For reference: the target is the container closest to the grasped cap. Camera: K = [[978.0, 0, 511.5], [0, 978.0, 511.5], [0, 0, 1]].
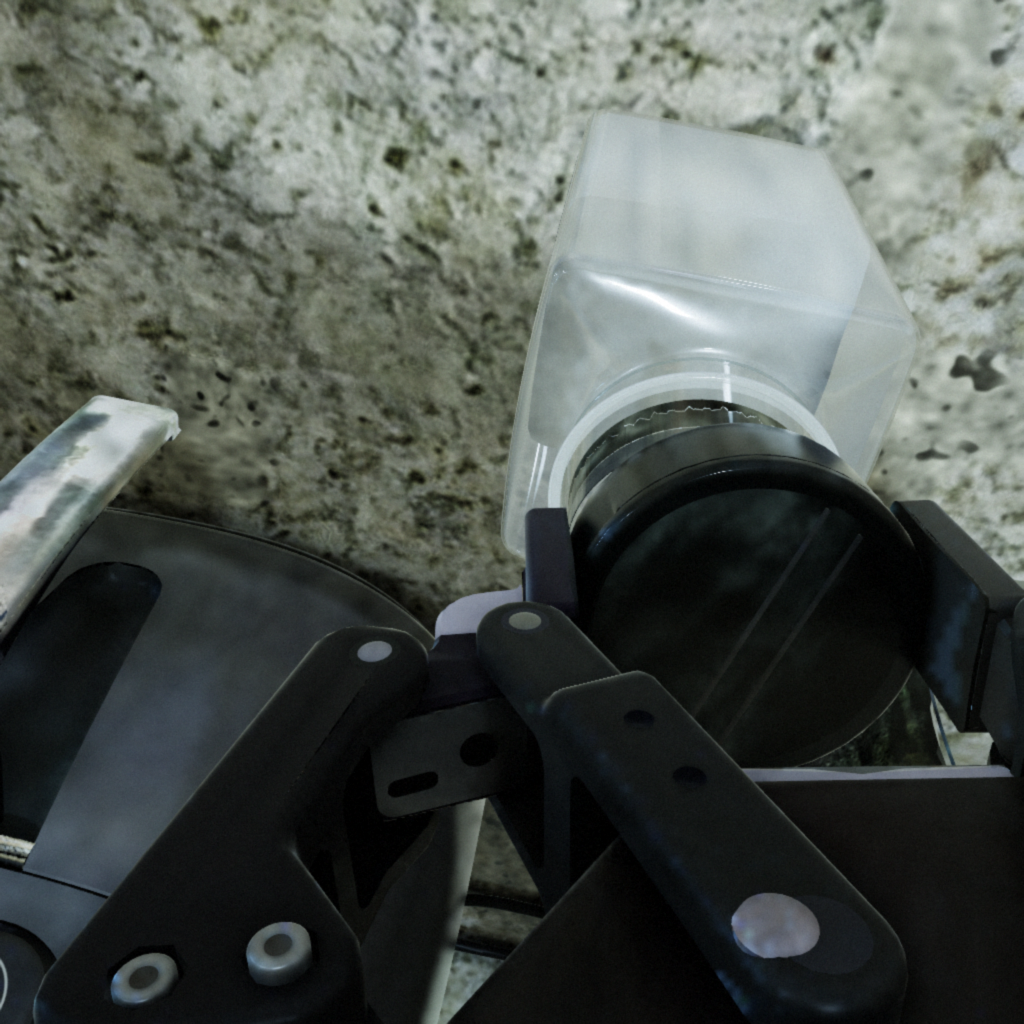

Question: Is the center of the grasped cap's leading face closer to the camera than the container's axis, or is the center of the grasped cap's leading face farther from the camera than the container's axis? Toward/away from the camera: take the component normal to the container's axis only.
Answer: Closer
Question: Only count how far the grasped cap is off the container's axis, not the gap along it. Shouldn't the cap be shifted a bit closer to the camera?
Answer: No
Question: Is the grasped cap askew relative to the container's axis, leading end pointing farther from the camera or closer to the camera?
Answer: Farther
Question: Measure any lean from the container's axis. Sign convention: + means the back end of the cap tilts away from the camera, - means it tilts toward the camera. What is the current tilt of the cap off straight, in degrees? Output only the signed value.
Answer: -11
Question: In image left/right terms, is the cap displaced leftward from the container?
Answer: No
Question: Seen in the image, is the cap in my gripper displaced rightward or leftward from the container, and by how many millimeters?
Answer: Rightward, 4.5 mm
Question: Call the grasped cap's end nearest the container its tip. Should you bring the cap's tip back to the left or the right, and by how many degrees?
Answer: The right, 8°
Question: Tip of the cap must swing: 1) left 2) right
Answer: 2
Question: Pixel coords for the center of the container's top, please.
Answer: (696, 556)
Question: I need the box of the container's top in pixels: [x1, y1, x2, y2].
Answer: [559, 438, 839, 658]
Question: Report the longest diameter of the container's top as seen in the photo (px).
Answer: 279 px
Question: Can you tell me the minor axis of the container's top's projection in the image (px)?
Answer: 220 px
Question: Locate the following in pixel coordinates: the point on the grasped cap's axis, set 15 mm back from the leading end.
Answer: (741, 618)
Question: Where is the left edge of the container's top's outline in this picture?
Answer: (559, 564)
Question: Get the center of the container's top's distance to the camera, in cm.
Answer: 17.6 cm
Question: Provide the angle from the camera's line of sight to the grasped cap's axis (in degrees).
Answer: 28 deg
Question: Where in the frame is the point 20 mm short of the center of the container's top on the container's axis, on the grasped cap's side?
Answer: (699, 631)
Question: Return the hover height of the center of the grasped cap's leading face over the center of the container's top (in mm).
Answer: 7.3 mm
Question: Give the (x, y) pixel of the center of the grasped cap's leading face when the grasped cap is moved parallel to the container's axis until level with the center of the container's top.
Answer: (721, 550)
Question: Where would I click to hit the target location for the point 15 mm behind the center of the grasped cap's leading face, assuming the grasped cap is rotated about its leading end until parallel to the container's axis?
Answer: (728, 635)
